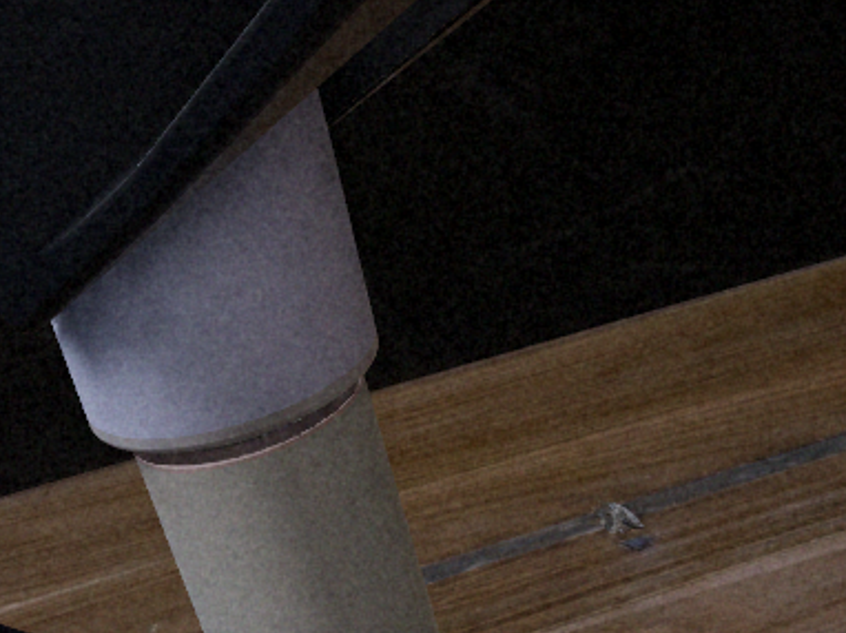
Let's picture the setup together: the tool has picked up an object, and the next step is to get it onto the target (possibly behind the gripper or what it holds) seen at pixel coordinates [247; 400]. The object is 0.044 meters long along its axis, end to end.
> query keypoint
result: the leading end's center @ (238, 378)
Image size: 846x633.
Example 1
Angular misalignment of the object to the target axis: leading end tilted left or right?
Left
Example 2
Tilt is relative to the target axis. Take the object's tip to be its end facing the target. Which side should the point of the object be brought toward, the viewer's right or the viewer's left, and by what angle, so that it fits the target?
The viewer's right, 2°
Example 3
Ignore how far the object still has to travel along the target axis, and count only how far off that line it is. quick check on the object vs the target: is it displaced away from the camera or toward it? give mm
away from the camera, 3.4 mm
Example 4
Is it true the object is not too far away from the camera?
No
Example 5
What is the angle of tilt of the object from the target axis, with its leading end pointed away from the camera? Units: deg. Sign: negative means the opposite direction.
1
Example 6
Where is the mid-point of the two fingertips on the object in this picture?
(96, 223)
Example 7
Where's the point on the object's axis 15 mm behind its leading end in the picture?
(201, 258)
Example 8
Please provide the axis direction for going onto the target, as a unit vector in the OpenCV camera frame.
[0.24, 0.92, 0.32]
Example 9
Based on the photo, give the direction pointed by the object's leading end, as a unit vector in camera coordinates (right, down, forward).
[0.20, 0.92, 0.33]
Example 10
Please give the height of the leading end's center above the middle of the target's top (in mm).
1.6
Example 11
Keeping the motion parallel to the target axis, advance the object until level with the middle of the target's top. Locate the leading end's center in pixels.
(242, 390)
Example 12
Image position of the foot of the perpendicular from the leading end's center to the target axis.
(243, 387)
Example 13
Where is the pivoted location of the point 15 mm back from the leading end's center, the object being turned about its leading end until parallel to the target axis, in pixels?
(197, 258)
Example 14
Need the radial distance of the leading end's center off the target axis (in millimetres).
3.4
